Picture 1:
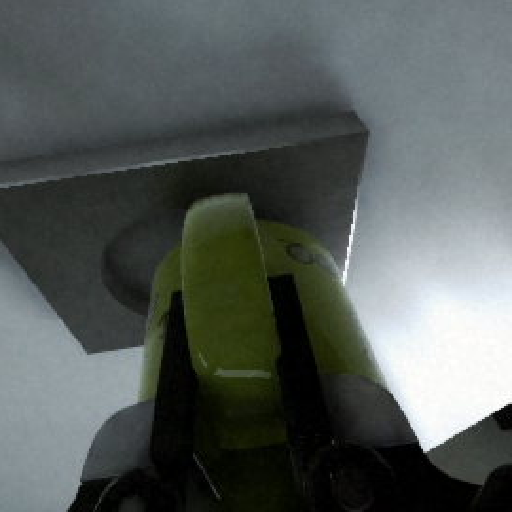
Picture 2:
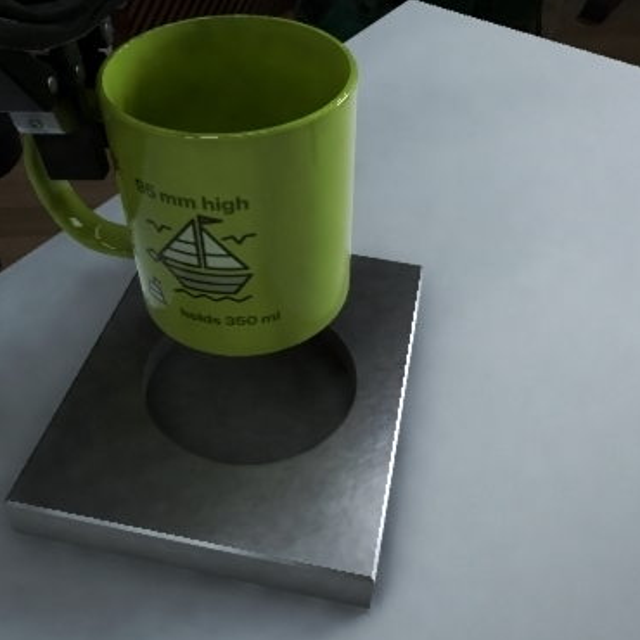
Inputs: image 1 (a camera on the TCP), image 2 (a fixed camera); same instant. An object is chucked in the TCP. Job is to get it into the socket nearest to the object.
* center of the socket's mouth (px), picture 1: x=187, y=274
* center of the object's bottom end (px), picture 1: x=245, y=292
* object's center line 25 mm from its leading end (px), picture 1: x=251, y=339
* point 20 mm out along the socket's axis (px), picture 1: x=187, y=305
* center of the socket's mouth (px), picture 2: x=250, y=375
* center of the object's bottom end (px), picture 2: x=247, y=281
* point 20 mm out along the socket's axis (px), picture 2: x=250, y=341
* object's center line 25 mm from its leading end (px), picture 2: x=243, y=234
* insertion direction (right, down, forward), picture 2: [-0.06, 0.74, 0.67]
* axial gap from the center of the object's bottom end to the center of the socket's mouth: 24 mm
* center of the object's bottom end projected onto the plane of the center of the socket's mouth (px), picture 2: x=248, y=323
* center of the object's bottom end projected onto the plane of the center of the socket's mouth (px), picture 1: x=239, y=254
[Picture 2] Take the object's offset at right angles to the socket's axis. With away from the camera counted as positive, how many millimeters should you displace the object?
-30 mm
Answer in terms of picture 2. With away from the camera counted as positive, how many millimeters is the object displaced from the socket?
30 mm
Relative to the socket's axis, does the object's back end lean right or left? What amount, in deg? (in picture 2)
3.4 degrees left
